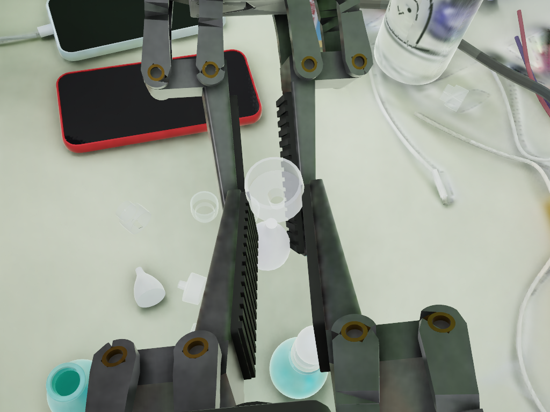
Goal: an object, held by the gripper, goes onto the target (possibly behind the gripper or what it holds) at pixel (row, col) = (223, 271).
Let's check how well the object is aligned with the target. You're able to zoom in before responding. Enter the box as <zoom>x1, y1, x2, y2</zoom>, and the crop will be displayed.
<zoom>230, 140, 330, 240</zoom>
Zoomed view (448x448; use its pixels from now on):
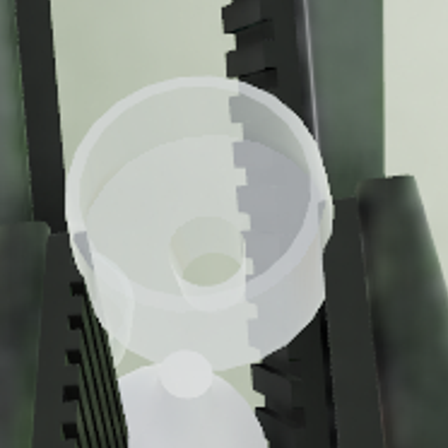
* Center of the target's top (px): (186, 374)
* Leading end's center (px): (213, 282)
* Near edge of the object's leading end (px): (207, 313)
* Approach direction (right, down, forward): [-0.09, 0.46, 0.89]
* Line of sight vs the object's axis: 24°
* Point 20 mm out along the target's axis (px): (207, 265)
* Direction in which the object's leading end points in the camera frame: [0.08, 0.39, 0.91]
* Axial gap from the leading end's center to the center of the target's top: 0.0174 m
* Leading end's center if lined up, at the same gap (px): (204, 280)
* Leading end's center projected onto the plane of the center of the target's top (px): (194, 375)
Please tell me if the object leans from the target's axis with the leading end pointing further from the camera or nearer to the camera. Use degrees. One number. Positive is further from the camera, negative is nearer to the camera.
6
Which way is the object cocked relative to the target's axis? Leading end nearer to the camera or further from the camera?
Further
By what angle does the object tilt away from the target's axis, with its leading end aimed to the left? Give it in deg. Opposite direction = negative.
-9
